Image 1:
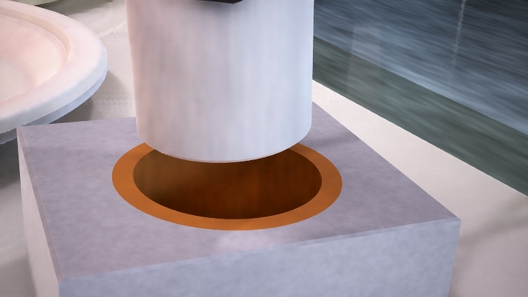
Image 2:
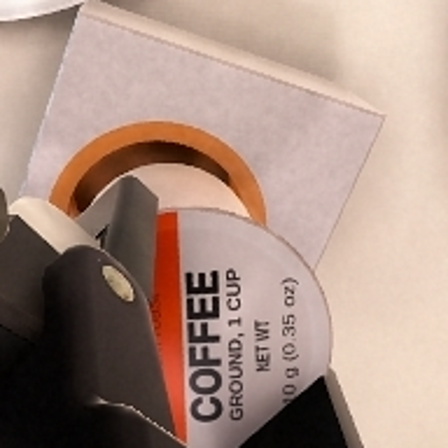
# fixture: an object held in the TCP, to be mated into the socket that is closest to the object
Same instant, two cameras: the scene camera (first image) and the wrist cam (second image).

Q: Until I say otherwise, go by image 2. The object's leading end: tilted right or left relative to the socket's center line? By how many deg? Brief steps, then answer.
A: Leading end at (165, 246)
30 mm back along its center line: (177, 305)
If it were straight, that would be at (174, 317)
The difference has a component of 4.2 px right
At about 5.64 px/mm, that's 4.2 / 5.64 = 0.7 mm
Its back end leans asin(0.7 / 30) = 1° that way, so its leading end points left
Answer: 1 degree left
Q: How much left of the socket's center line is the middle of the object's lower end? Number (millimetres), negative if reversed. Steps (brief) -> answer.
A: Leading end at (165, 246), socket at (155, 227)
Gap along the axis ≈ 10.9 mm
Pushed straight in, it lands at (163, 227)
Its miss has a component of 7.4 px right
Scale that way ≈ 4.28 px/mm
Offset = 7.4 / 4.28 = 1.7 mm
Answer: -1.7
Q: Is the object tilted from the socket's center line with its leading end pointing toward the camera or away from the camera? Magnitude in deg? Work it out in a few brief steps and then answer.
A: Leading end at (165, 246)
30 mm back along its center line: (177, 305)
If it were straight, that would be at (174, 317)
The difference has a component of 11.2 px toward the camera
At about 5.06 px/mm, that's 11.2 / 5.06 = 2.2 mm
Its back end leans asin(2.2 / 30) = 4° that way, so its leading end points away from the camera
Answer: 4 degrees away
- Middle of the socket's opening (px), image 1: (228, 173)
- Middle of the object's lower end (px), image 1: (224, 126)
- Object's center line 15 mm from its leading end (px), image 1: (222, 62)
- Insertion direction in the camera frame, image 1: [-0.06, 0.91, 0.40]
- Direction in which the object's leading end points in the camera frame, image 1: [0.01, 0.90, 0.44]
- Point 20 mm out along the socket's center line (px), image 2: (159, 266)
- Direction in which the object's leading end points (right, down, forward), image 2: [0.02, -0.19, 0.98]
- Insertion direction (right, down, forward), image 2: [0.03, -0.26, 0.96]
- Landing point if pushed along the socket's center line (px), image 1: (222, 170)
